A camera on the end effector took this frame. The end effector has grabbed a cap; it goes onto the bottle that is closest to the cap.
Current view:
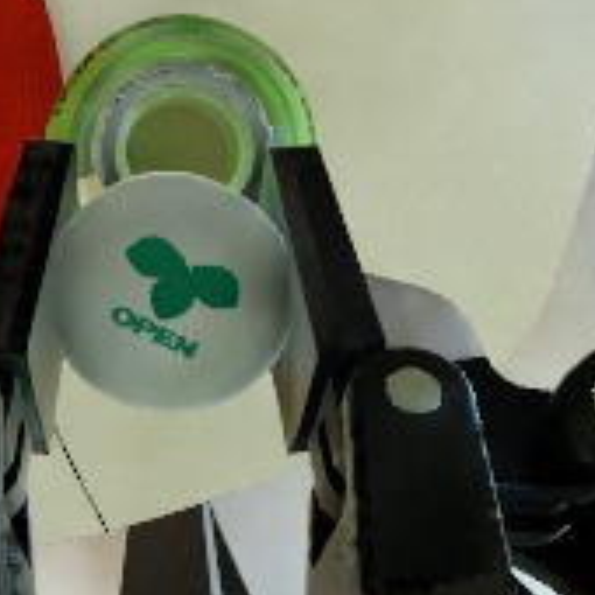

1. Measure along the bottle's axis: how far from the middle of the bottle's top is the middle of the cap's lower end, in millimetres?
Unclear from nearly end-on: about 4 to 15 mm. A side view would help.
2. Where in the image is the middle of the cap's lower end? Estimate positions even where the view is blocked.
(168, 275)
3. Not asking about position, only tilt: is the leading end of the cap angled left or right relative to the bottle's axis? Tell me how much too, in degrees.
1° left
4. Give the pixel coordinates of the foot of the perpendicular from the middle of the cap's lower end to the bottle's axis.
(185, 151)
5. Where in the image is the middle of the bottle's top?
(185, 151)
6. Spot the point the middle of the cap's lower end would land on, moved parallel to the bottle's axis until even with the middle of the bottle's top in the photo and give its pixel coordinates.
(168, 267)
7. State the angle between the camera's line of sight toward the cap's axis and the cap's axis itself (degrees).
10
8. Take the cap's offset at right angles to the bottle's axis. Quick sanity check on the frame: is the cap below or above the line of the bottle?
Below
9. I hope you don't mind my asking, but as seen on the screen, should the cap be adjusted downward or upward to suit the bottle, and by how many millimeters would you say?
Upward, 17.7 mm
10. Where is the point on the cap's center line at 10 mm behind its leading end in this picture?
(169, 288)
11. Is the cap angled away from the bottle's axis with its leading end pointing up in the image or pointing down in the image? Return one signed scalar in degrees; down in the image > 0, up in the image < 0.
0
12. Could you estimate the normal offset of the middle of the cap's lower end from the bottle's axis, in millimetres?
17.9
